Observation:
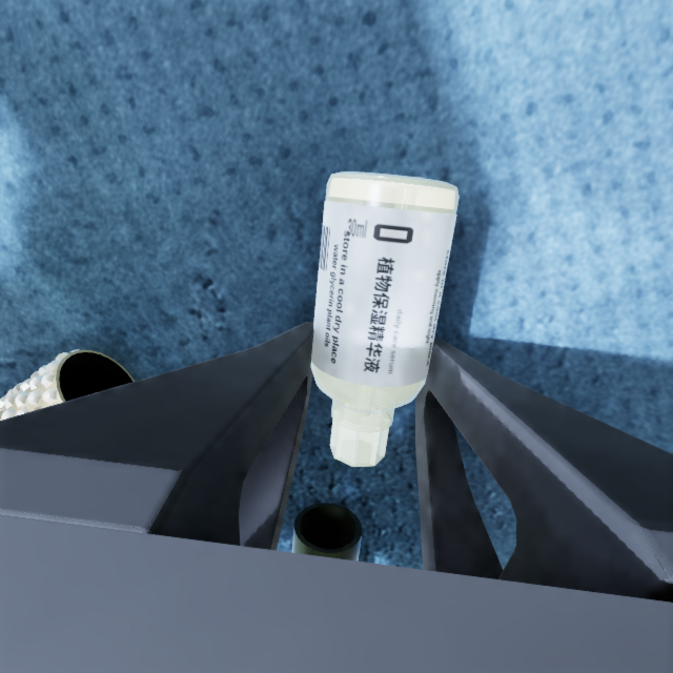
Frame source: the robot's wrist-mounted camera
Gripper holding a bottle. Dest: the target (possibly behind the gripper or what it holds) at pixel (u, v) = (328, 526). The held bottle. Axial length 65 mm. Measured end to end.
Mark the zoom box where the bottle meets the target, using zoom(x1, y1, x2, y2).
zoom(120, 280, 480, 640)
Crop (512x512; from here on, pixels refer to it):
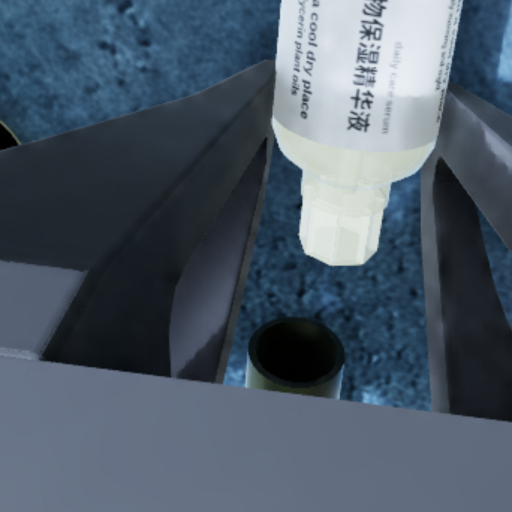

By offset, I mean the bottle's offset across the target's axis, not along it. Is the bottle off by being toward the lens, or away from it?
Away from the lens, 1.7 mm.
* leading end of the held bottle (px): [337, 243]
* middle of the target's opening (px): [296, 349]
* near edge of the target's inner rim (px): [291, 381]
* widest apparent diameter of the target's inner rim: 83 px
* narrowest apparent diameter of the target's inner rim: 60 px
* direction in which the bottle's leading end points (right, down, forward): [-0.10, 0.95, 0.31]
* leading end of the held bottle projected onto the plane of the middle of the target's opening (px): [324, 347]
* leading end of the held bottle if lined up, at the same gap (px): [308, 244]
